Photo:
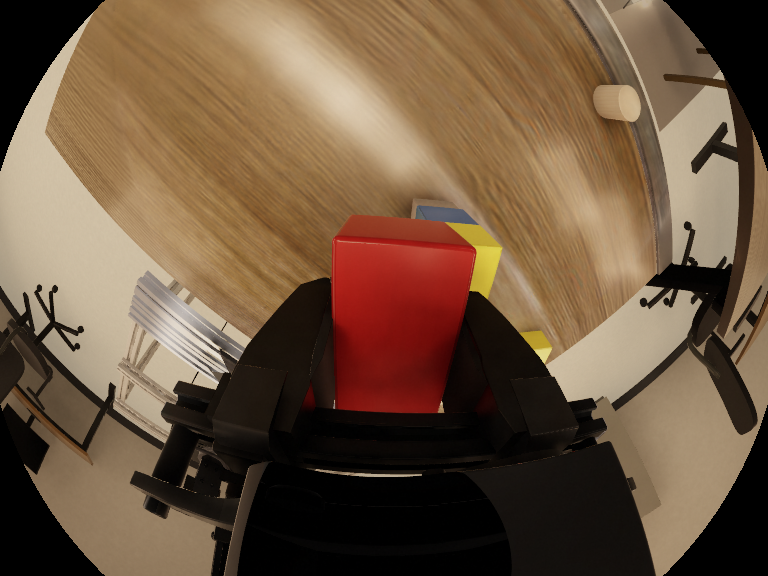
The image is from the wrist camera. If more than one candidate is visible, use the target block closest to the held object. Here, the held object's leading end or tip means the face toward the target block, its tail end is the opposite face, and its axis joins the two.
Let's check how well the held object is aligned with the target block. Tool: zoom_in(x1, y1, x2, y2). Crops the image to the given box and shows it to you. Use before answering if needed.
zoom_in(180, 120, 550, 490)
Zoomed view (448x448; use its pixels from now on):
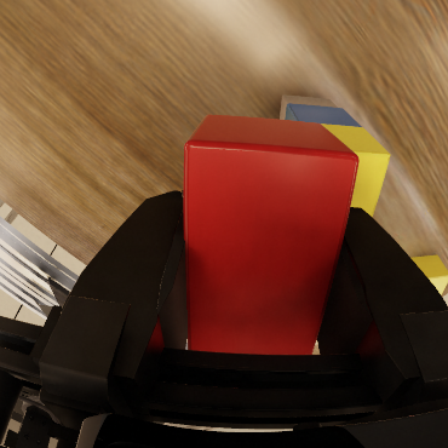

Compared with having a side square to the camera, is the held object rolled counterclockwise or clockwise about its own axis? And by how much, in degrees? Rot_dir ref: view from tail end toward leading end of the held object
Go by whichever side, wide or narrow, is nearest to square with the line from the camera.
Clockwise, 8°

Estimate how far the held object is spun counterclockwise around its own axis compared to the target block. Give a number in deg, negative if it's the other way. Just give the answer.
-1

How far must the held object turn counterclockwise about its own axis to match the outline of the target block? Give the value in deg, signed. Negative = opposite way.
+1

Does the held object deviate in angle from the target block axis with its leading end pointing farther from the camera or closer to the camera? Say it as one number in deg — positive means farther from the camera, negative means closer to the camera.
+9

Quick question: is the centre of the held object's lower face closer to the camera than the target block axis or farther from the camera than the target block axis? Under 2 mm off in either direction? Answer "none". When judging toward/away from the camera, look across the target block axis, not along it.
Closer

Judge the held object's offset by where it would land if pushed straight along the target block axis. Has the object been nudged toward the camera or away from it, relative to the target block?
Toward it
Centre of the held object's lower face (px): (254, 225)
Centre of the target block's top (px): (337, 223)
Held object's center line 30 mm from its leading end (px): (258, 291)
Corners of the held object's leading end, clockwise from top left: (204, 113), (323, 123), (292, 308), (200, 303)
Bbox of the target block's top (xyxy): [289, 148, 392, 279]
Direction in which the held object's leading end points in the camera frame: [-0.01, -0.40, 0.92]
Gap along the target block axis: 24 mm
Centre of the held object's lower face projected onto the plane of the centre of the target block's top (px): (250, 184)
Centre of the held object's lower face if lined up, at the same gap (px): (356, 265)
